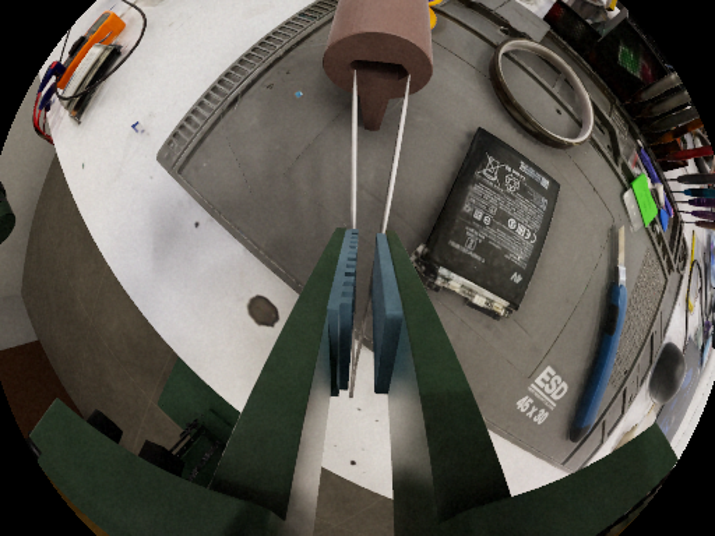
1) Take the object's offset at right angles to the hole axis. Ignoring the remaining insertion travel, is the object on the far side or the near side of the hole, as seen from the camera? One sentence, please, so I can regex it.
It is on the near side.
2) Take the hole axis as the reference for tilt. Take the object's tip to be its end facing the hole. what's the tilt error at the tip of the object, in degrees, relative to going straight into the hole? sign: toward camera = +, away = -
+16°
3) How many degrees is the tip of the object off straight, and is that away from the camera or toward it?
16°, toward the camera
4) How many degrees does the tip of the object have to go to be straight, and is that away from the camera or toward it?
16°, away from the camera
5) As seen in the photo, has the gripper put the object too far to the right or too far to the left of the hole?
It has put it too far to the right.
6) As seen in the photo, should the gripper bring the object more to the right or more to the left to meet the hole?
It should bring it more to the left.
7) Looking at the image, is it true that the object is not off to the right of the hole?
No
